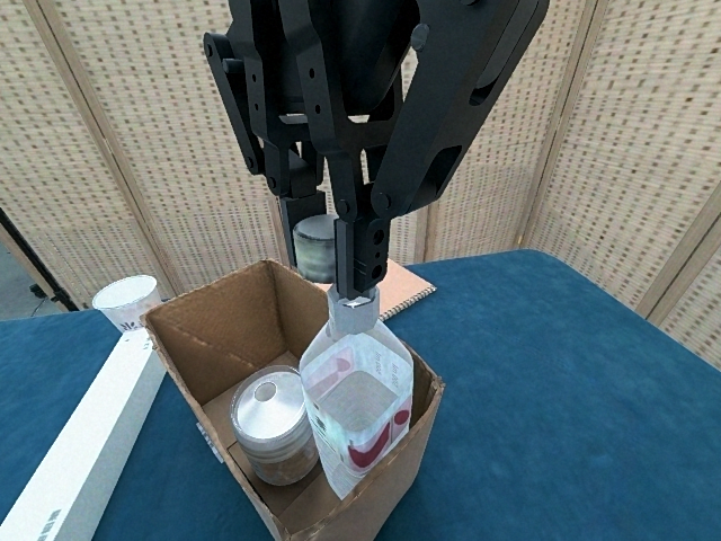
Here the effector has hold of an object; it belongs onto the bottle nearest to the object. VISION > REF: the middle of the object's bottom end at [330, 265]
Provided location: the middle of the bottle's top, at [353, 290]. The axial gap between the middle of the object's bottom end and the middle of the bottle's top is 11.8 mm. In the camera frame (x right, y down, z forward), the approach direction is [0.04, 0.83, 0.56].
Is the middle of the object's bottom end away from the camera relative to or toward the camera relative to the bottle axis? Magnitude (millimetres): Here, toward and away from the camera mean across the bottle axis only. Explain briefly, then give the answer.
Lower end at [330, 265], bottle at [353, 290]
Gap along the axis ≈ 11.8 mm
Pushed straight on, it lands at [332, 285]
Its miss has a component of 7.4 px away from the camera
Scale that way ≈ 1.19 px/mm
Offset = 7.4 / 1.19 = 6.2 mm
Final answer: Away, 6.2 mm

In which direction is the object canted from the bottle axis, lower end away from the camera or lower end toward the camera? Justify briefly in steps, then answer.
Lower end at [330, 265]
20 mm back along its center line: [328, 228]
If it were straight, that would be at [326, 228]
The difference has a component of 0.7 px away from the camera
At about 0.94 px/mm, that's 0.7 / 0.94 = 0.7 mm
Its top leans asin(0.7 / 20) = 2° that way, so its lower end points toward the camera
Final answer: Toward

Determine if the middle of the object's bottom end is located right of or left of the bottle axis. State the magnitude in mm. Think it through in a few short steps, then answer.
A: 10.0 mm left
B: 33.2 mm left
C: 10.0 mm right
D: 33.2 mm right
Lower end at [330, 265], bottle at [353, 290]
Gap along the axis ≈ 11.8 mm
Pushed straight on, it lands at [332, 285]
Its miss has a component of 19.7 px left
Scale that way ≈ 1.97 px/mm
Offset = 19.7 / 1.97 = 10.0 mm
Final answer: A

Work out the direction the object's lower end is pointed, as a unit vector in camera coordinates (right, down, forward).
[0.00, 0.85, 0.52]

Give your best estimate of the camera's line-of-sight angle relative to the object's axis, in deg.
60°

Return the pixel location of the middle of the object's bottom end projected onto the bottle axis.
[351, 271]

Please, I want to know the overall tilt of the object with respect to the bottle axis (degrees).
3°
